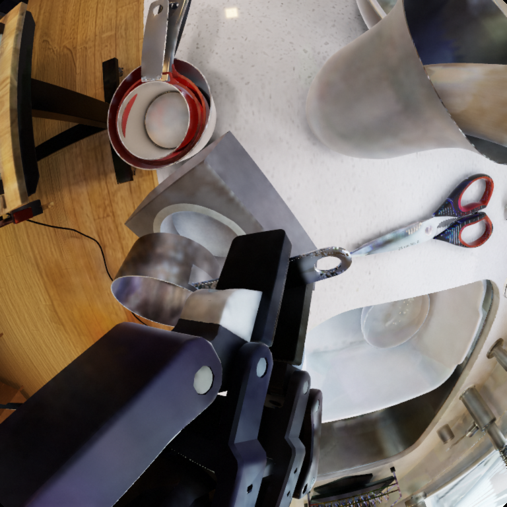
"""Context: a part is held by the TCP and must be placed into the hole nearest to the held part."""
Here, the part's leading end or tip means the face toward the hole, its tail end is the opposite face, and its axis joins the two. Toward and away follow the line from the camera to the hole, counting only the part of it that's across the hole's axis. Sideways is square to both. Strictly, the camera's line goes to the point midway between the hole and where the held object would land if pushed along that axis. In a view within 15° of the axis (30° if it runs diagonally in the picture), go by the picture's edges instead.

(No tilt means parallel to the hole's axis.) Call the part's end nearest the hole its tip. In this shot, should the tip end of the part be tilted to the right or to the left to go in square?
It should be tilted to the right.

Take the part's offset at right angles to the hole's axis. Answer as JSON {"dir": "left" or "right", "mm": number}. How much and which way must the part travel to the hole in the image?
{"dir": "right", "mm": 9}

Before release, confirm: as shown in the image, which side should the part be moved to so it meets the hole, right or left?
Right

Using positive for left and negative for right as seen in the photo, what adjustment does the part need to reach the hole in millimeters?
-9 mm
